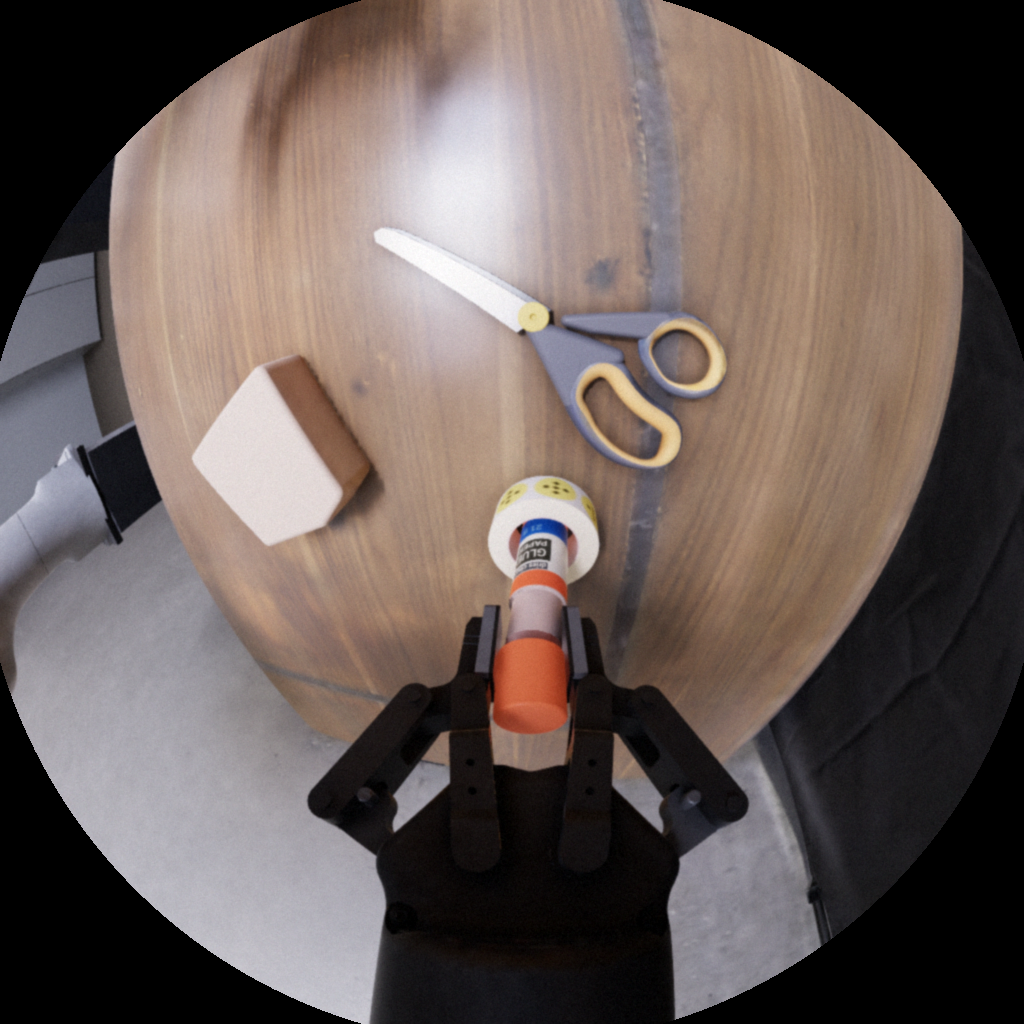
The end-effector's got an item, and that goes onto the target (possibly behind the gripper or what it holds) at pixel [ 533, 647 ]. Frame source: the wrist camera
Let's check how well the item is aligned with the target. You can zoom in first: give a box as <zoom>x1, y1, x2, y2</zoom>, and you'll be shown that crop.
<zoom>460, 580, 620, 740</zoom>
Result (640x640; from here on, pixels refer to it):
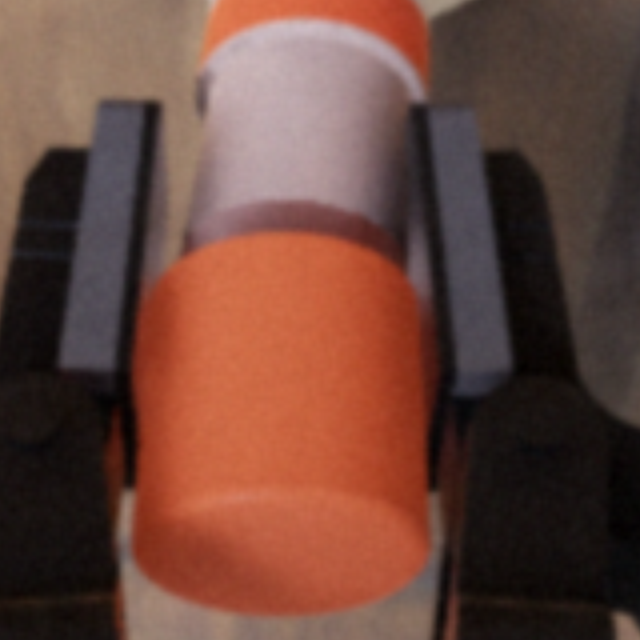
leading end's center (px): [283, 312]
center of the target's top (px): [293, 270]
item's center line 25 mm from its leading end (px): [281, 530]
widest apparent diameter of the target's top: 230 px
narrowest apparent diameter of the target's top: 136 px
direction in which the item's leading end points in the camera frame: [0.04, -0.53, 0.85]
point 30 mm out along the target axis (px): [265, 520]
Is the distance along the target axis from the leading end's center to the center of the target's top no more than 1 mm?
no
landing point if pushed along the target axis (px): [289, 260]
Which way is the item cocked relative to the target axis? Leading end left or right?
left
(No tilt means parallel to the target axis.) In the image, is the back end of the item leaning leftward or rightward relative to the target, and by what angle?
Rightward, 5°
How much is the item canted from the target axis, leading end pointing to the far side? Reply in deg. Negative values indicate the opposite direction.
0
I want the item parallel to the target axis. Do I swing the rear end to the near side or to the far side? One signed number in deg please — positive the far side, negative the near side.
0
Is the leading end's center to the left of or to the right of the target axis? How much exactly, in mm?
left, 0.6 mm
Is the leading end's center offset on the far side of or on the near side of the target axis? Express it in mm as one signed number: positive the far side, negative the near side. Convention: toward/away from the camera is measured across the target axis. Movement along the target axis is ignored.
-1.6
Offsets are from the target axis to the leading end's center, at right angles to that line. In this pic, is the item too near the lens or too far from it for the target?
Too near
